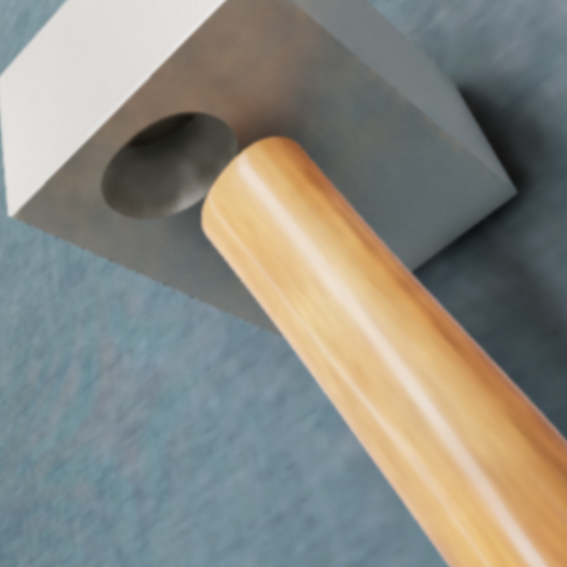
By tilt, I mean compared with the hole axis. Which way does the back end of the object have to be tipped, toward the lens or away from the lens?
Away from the lens
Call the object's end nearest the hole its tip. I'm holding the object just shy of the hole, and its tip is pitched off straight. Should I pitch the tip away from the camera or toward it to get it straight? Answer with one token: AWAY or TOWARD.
TOWARD
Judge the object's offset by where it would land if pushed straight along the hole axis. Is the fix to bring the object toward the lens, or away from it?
Toward the lens, 2.4 mm.
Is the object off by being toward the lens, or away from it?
Away from the lens, 2.4 mm.
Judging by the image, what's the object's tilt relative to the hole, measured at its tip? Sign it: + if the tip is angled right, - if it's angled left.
-15°
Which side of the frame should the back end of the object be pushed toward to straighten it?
Left
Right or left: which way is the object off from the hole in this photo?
It's off to the right.
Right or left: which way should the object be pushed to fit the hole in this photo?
It should be pushed to the left.
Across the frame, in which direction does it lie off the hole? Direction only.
right
